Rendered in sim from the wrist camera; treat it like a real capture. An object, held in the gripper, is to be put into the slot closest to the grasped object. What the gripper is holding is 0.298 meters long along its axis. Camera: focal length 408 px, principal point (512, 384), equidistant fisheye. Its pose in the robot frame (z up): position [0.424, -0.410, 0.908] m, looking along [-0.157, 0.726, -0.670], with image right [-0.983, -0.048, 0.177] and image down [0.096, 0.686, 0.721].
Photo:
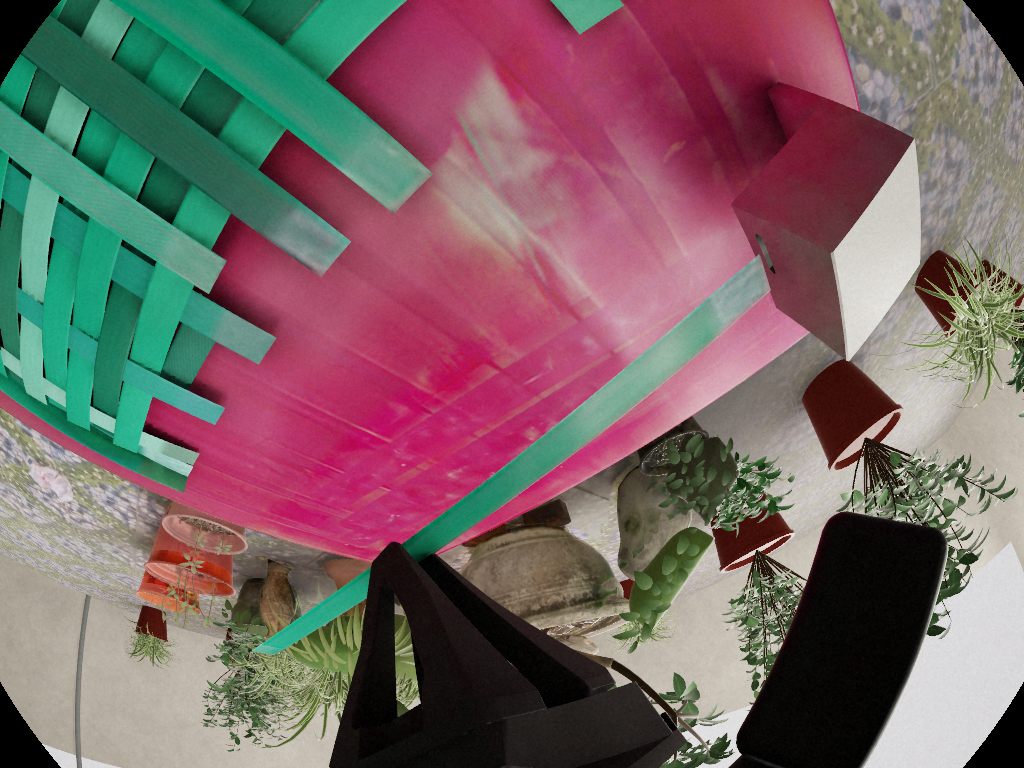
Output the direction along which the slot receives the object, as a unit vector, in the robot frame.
[-0.68, -0.71, -0.20]

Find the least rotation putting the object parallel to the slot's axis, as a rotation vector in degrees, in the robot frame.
[1, -2, 4]

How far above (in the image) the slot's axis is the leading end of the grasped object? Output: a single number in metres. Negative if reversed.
-0.0031

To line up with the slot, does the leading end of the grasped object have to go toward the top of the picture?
Yes

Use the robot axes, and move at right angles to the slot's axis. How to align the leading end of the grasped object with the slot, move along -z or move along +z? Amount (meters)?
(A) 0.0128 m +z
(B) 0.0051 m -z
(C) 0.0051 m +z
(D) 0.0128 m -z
B

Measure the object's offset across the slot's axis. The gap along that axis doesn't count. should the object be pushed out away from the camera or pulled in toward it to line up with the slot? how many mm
pushed out away from the camera, 4.6 mm

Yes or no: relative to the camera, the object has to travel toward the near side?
No

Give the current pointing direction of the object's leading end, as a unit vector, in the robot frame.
[-0.73, -0.66, -0.15]

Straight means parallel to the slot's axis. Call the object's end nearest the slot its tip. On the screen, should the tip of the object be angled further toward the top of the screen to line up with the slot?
Yes

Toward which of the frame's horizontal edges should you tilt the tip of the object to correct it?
Toward the top edge

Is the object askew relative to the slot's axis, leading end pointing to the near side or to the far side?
Far side
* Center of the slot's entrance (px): (766, 255)
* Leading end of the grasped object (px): (765, 273)
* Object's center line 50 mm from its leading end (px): (633, 390)
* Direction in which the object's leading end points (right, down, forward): [0.72, -0.64, -0.26]
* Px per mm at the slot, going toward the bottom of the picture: 3.5
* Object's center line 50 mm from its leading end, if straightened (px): (642, 400)
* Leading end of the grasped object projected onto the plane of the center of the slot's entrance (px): (778, 258)
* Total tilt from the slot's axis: 5°
